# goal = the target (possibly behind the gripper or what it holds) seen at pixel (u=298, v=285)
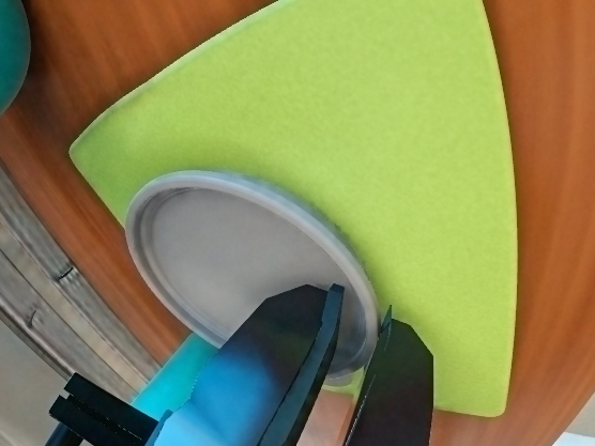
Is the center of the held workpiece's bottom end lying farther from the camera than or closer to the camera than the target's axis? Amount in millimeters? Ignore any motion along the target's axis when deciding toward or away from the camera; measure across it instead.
4 mm farther

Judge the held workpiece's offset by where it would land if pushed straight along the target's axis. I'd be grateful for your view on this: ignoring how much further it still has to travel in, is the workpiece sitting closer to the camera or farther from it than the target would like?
farther

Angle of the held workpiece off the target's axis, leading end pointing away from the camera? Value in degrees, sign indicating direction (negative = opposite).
+1.1

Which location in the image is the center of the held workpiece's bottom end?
(252, 278)

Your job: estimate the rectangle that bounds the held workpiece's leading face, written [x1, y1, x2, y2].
[149, 168, 375, 355]

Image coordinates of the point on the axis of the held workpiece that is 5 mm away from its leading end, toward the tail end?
(241, 293)

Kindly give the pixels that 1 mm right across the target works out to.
4.3

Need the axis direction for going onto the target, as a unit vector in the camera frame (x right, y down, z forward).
[0.44, -0.75, 0.49]

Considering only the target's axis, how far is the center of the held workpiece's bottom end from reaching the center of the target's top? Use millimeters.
2 mm

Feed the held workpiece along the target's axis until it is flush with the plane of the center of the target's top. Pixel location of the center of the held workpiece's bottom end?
(256, 271)

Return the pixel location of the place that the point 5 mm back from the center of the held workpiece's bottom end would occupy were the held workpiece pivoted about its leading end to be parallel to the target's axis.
(241, 293)
